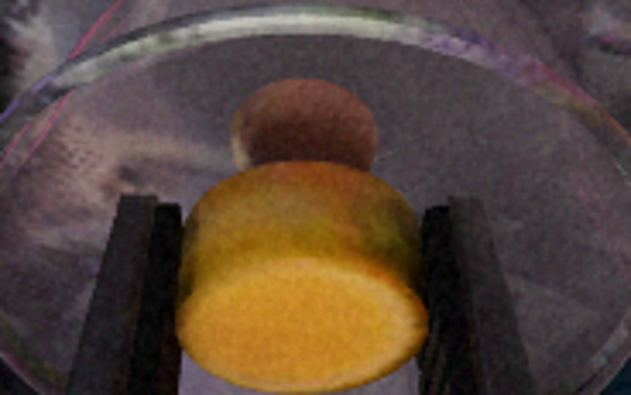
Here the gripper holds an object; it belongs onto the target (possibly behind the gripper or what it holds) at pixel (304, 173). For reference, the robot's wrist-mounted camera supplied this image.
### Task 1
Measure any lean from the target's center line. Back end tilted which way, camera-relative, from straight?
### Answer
Away from the camera.

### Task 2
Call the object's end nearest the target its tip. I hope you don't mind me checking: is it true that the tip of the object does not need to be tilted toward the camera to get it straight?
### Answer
Yes

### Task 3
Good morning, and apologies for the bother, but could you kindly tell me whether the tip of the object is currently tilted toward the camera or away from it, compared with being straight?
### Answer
Toward

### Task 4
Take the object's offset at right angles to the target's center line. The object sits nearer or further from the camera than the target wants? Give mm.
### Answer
Nearer, 6.9 mm.

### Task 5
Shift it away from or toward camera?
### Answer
Away
